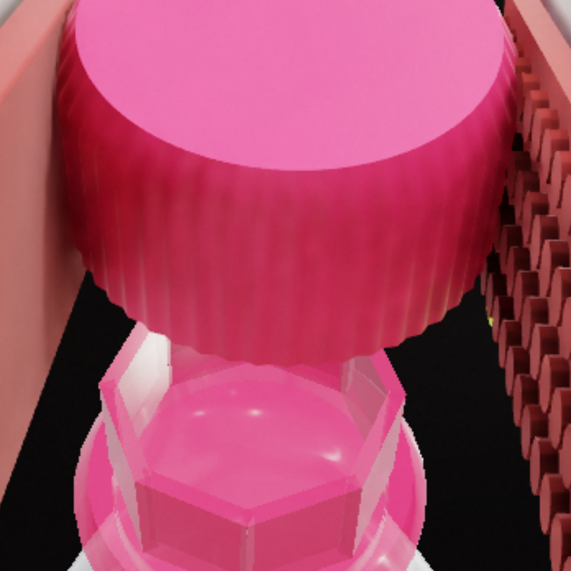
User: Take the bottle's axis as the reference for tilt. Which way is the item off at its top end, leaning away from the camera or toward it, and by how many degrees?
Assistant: Away from the camera, 5°
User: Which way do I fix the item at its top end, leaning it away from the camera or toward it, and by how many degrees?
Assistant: Toward the camera, 5°
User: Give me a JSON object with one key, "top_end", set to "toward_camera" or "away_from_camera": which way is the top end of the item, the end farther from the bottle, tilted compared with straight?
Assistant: {"top_end": "away_from_camera"}
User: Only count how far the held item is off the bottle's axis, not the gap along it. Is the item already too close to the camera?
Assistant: No
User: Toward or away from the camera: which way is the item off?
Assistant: Away from the camera
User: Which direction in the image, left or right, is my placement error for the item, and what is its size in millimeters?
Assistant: Right, 1.9 mm
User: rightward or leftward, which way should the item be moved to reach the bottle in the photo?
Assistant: leftward
